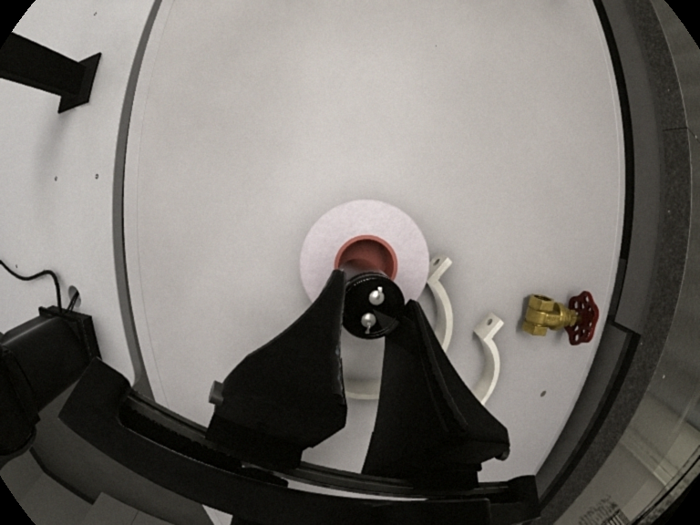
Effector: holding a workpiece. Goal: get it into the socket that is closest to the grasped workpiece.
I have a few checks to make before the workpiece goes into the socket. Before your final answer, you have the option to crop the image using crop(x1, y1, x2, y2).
crop(290, 210, 410, 330)
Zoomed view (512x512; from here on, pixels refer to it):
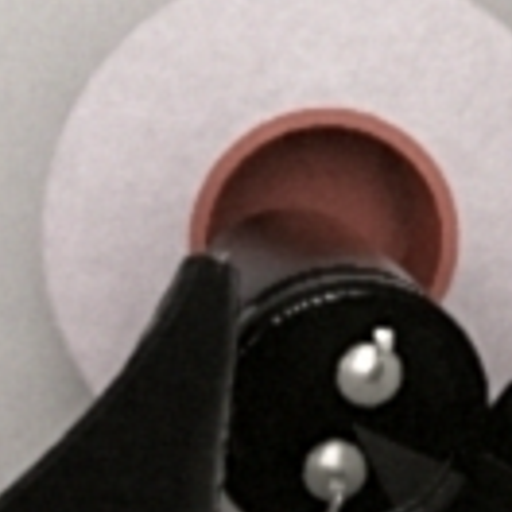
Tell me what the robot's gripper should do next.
Swing the workpiece's rear end 4° left, pivoting on its leading end. Move the workpiece 5.5 mm right and 7.7 mm toward the top of the picture. Then guide it straight in.
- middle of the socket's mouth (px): [325, 243]
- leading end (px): [287, 312]
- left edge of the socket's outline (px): [205, 245]
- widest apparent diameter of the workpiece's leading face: 214 px
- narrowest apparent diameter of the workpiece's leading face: 204 px
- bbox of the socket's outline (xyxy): [205, 124, 442, 357]
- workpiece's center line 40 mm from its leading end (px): [345, 411]
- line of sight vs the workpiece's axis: 16°
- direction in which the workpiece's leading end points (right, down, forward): [-0.12, -0.17, 0.98]
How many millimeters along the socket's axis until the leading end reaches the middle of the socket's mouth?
Can't tell exactly from nearly end-on: roughly 3 to 20 mm. A look from the side would settle it.
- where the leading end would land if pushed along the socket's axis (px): [284, 300]
